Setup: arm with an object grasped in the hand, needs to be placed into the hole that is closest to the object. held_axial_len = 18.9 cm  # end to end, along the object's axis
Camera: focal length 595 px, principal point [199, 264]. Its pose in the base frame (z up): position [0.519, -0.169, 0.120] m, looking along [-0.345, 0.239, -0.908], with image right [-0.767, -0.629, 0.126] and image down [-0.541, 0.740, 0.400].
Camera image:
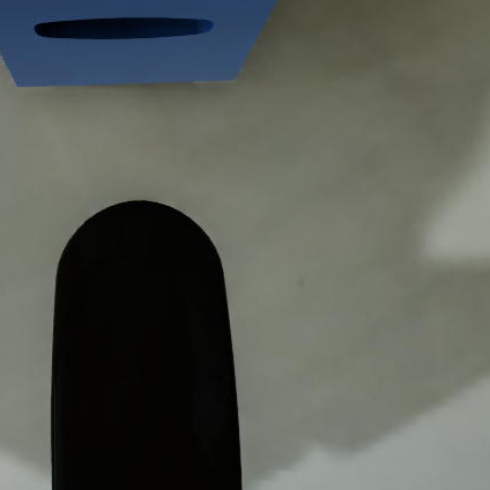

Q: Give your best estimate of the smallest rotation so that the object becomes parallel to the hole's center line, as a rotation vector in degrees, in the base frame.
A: [-15, -15, 3]
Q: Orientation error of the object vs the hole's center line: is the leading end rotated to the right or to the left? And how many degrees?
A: 3° right
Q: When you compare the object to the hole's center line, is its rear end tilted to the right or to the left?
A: left
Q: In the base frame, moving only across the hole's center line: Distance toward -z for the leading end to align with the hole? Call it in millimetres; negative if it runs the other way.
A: 0
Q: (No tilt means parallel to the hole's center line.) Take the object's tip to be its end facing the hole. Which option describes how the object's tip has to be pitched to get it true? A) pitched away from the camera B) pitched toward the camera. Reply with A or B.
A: B
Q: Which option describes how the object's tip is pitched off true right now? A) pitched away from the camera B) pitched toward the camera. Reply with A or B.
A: A
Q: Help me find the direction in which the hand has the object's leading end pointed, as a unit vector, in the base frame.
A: [0.40, -0.54, -0.74]
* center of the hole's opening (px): [125, 28]
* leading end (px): [139, 204]
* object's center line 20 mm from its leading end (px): [143, 364]
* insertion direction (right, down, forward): [-0.08, -1.00, 0.04]
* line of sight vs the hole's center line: 66°
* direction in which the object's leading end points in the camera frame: [-0.06, -0.92, 0.40]
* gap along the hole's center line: 22 mm
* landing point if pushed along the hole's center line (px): [126, 28]
